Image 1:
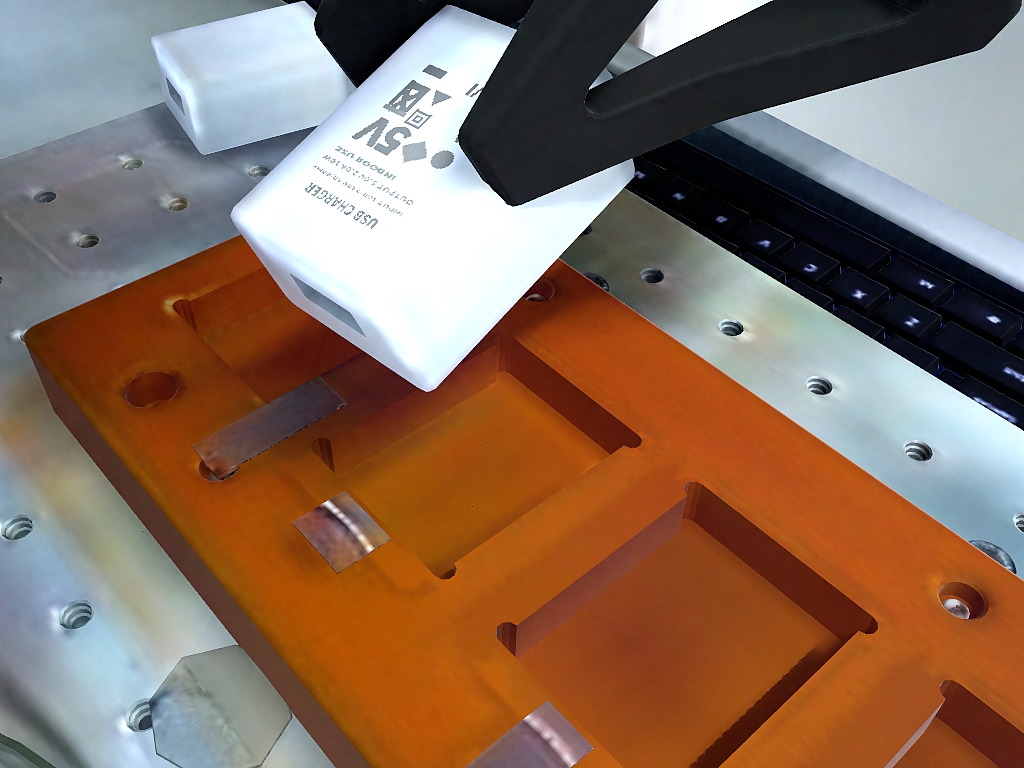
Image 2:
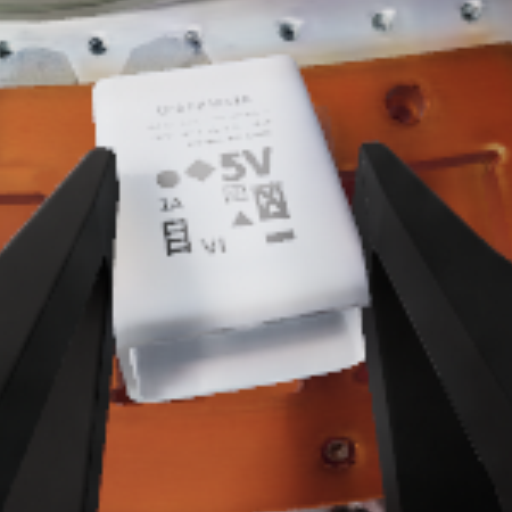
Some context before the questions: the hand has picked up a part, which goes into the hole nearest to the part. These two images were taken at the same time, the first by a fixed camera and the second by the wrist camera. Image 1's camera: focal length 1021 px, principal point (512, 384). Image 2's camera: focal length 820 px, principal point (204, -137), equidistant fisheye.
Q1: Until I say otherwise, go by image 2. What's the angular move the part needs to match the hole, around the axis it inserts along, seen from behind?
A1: 5.6 degrees clockwise
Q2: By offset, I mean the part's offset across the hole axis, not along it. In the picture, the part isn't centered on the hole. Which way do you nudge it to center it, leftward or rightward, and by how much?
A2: Leftward, 4.9 mm
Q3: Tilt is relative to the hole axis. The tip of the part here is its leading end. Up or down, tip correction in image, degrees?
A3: Up 19.4°
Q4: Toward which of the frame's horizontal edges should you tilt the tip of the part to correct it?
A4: Toward the top edge
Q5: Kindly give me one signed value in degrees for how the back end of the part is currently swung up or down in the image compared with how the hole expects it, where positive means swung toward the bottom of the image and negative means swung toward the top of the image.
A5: -19.4°
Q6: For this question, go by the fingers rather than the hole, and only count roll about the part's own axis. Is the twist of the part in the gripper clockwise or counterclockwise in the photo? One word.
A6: counterclockwise
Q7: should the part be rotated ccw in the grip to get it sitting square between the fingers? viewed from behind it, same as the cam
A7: no
